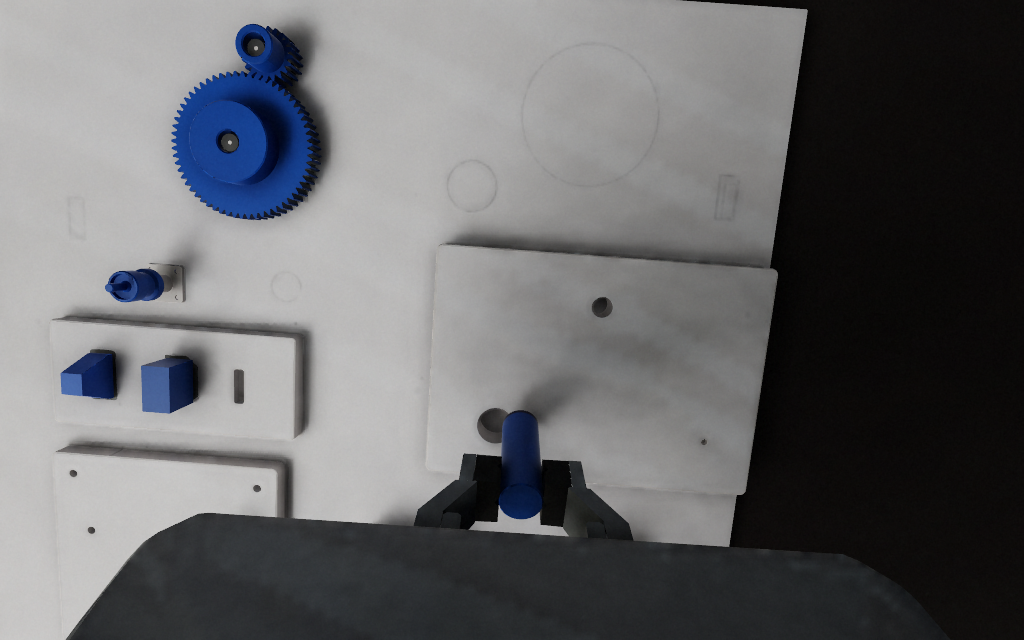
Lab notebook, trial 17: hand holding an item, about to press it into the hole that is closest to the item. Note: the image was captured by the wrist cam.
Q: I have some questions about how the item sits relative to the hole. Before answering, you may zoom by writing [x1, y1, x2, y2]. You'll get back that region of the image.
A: [430, 360, 620, 550]
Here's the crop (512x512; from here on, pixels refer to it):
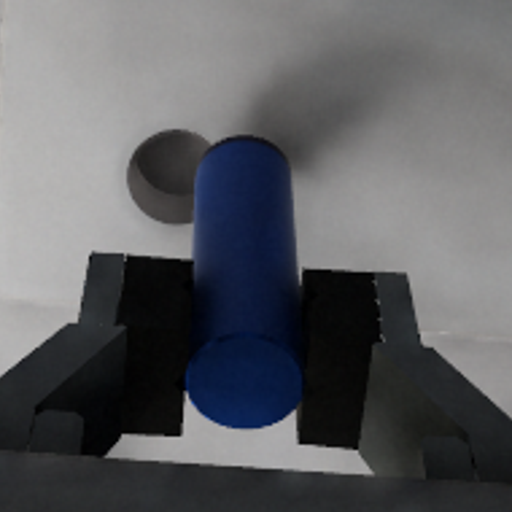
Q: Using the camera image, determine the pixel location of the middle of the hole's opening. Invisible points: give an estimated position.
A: (176, 177)
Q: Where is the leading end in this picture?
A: (243, 175)
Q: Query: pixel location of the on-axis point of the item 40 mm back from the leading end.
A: (245, 337)
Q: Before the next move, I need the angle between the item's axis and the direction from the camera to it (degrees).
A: 33 degrees
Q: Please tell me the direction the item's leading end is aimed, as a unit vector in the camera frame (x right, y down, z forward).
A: [0.01, -0.35, 0.94]
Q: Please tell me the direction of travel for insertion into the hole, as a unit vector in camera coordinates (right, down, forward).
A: [0.02, -0.14, 0.99]
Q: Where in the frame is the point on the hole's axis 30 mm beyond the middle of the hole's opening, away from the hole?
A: (166, 248)
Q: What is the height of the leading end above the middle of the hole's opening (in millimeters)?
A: 8 mm
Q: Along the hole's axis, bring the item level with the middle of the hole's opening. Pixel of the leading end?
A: (243, 158)
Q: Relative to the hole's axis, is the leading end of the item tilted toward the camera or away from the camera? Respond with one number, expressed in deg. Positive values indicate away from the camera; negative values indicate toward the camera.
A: -13
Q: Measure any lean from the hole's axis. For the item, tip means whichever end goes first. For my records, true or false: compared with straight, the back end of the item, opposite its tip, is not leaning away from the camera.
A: False
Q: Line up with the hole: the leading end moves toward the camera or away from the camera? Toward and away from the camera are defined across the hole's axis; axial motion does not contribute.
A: away
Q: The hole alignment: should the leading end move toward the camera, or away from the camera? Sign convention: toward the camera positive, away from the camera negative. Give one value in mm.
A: -4
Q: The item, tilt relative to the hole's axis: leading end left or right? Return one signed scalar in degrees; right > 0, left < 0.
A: -1
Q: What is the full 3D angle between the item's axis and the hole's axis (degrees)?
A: 13 degrees
